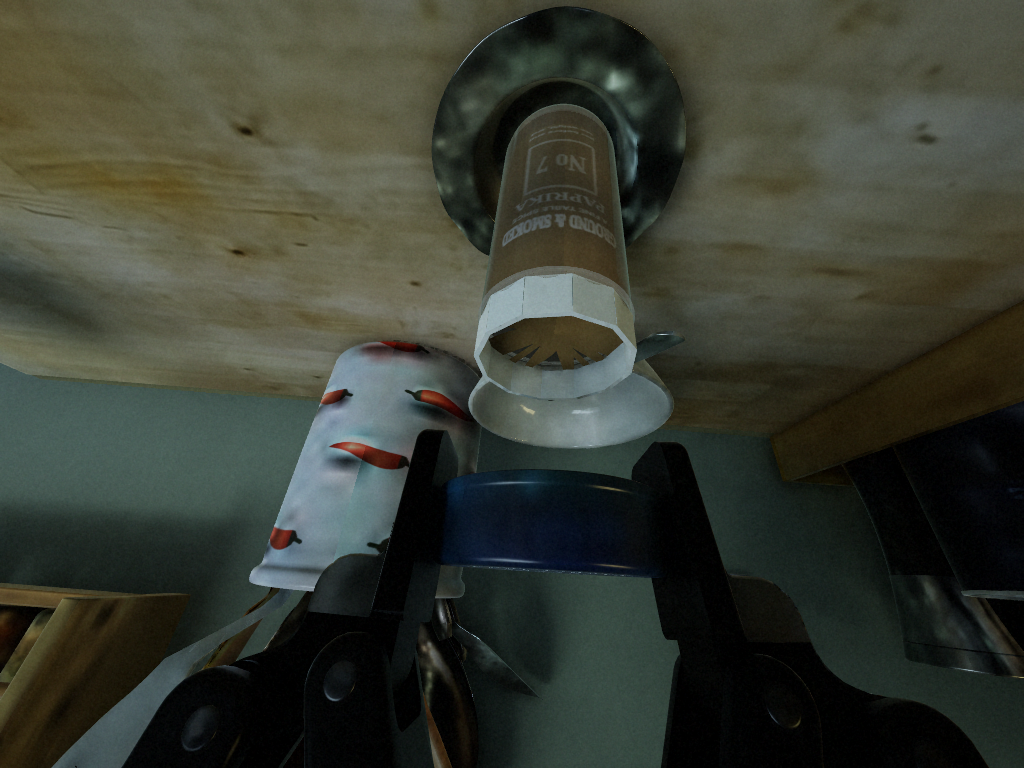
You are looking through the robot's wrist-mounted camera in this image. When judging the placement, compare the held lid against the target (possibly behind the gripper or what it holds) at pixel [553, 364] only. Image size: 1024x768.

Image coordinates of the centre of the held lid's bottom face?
[546, 497]
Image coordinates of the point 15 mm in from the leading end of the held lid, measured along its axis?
[546, 565]
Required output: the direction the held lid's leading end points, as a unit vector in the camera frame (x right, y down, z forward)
[0.05, -0.88, 0.48]
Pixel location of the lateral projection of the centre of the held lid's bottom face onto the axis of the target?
[551, 493]
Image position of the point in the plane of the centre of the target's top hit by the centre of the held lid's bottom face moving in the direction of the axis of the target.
[549, 372]
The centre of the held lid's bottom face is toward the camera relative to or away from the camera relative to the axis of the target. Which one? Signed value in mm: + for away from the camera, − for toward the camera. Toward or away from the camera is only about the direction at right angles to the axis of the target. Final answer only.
+4.2
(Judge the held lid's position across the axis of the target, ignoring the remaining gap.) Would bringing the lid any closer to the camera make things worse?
No
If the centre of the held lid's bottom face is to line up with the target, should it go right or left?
Right
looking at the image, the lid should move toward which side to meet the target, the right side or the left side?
the right side
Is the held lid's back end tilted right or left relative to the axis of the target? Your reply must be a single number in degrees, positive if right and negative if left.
+1
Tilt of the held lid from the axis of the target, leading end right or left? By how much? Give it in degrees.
Left, 1°
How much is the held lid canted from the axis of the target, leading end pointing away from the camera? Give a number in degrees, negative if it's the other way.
-1
